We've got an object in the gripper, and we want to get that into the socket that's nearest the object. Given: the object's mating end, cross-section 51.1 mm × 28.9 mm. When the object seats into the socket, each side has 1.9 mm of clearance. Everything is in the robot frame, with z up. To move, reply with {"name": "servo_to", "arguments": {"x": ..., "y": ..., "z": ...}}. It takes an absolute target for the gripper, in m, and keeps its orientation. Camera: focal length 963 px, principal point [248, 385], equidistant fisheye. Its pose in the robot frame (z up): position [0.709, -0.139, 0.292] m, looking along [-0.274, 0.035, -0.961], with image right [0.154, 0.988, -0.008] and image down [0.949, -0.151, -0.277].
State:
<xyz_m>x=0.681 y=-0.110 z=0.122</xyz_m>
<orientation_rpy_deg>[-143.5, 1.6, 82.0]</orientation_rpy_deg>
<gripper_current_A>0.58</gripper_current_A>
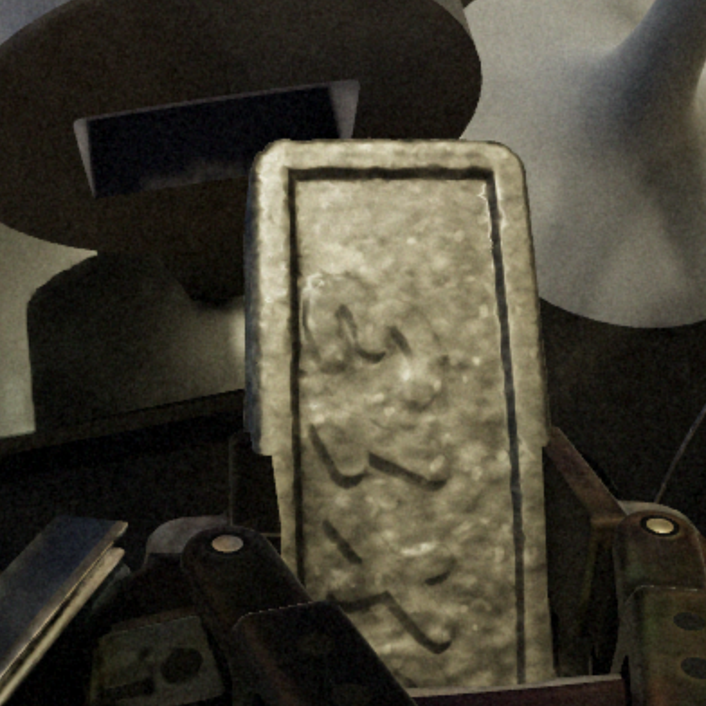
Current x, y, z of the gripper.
x=0.681 y=-0.110 z=0.122
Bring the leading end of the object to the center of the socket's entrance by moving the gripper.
{"name": "servo_to", "arguments": {"x": 0.669, "y": -0.139, "z": 0.118}}
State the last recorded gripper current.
0.58 A
